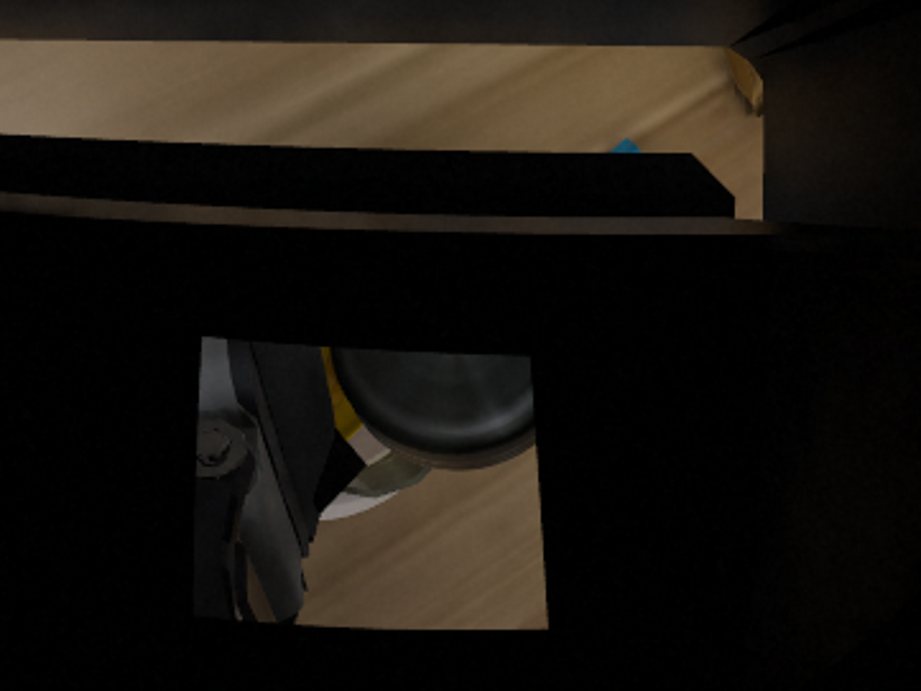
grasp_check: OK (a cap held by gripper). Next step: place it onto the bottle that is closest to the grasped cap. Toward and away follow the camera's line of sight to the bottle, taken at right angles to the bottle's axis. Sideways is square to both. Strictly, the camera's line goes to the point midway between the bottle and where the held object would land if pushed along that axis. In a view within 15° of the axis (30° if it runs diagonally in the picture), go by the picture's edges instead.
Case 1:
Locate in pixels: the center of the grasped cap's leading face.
[460, 357]
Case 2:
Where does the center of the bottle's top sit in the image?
[372, 408]
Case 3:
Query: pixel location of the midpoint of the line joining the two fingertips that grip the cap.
[463, 282]
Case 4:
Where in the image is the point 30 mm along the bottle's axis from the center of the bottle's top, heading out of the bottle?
[427, 436]
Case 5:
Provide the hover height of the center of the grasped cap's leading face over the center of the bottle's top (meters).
0.0171 m
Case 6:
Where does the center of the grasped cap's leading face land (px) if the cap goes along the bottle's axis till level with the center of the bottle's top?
[426, 348]
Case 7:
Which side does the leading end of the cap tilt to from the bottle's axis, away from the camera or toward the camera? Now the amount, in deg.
away, 32°
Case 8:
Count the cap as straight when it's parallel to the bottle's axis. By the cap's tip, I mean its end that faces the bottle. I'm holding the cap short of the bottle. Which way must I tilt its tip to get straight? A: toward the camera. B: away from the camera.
A
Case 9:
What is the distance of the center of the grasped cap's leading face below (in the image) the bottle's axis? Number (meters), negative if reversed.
-0.0146
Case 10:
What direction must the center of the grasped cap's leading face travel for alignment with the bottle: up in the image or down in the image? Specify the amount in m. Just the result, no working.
down, 0.0146 m
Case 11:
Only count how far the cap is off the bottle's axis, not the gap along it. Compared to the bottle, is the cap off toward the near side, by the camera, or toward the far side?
Toward the far side, 5.7 mm.
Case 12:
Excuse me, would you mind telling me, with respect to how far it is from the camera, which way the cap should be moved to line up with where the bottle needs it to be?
Nearer the camera
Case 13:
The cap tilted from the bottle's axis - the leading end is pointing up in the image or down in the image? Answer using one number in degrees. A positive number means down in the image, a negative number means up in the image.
+12
